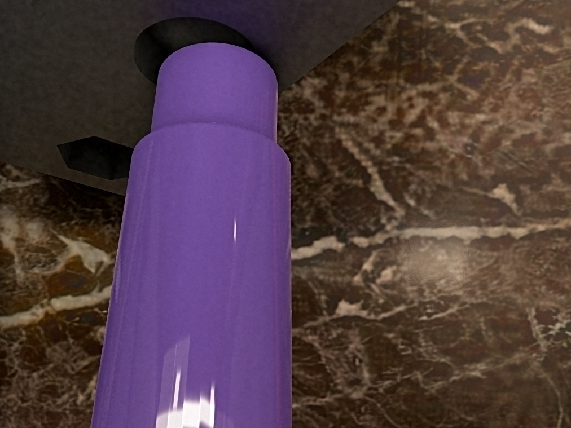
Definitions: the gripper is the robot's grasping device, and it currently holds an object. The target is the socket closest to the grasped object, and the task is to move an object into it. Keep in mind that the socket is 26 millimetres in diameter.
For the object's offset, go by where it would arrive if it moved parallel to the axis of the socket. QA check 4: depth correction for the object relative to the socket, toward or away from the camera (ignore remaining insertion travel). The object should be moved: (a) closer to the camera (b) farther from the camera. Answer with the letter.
a

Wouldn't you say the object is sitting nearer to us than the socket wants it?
No

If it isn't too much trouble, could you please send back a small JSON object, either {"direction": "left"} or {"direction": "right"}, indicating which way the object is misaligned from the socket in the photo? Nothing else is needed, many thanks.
{"direction": "right"}

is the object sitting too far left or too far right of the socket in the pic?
too far right

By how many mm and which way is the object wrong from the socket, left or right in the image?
4.9 mm right
